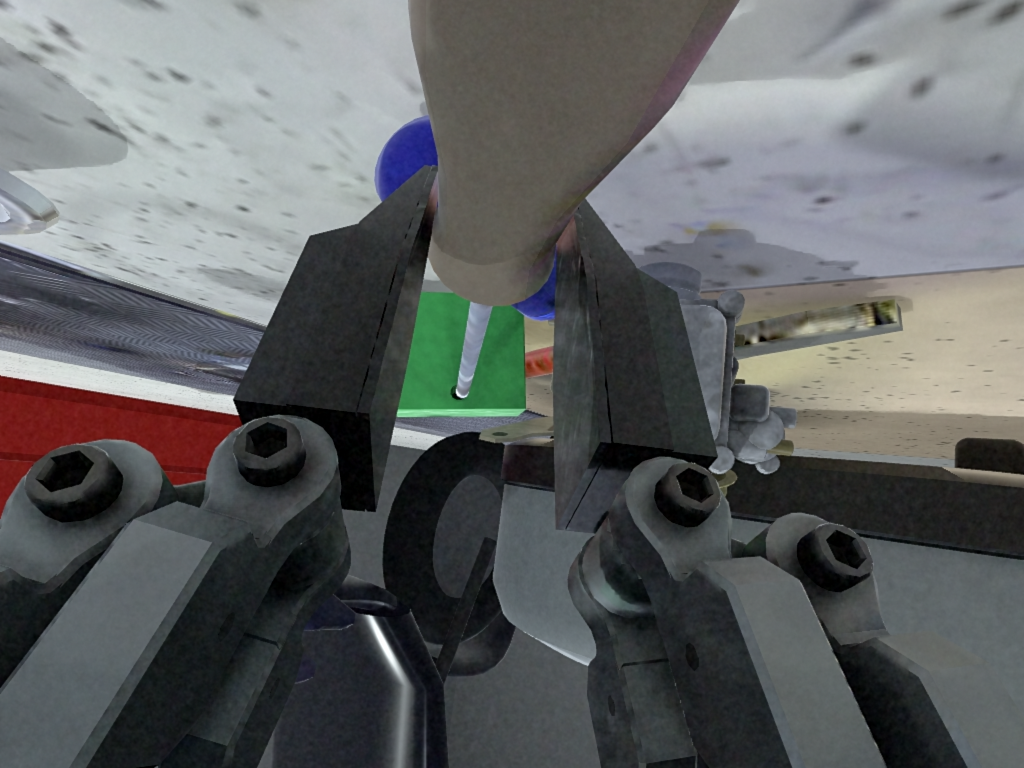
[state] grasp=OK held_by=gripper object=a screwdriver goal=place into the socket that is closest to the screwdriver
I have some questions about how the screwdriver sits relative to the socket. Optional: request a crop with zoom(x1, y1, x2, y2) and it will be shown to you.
zoom(410, 350, 510, 450)
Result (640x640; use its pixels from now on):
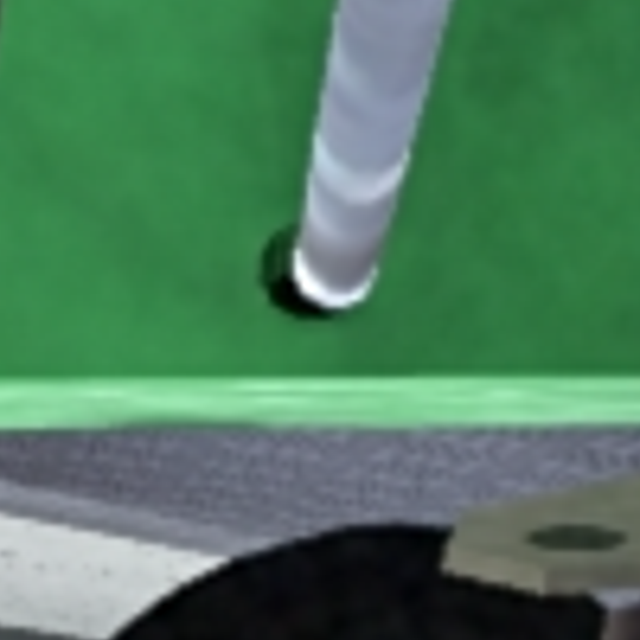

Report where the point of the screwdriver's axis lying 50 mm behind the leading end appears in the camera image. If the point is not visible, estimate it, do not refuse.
x=393, y=91

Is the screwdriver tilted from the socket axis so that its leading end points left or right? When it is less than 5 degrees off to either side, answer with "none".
none

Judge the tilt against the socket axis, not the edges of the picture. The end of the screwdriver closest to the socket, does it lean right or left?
It leans left.

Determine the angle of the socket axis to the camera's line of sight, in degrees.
8 degrees

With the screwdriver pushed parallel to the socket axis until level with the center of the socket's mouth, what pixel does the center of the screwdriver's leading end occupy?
x=334, y=272

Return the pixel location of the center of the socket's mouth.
x=311, y=270

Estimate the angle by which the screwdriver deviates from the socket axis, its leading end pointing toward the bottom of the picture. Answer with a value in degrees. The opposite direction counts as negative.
3

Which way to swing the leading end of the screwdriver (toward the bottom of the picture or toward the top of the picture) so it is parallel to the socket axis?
up

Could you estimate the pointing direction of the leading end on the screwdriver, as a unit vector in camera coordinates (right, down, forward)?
[-0.15, 0.21, 0.97]

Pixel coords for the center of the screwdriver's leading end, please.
x=335, y=268

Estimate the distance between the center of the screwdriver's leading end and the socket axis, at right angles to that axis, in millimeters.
1.6 mm
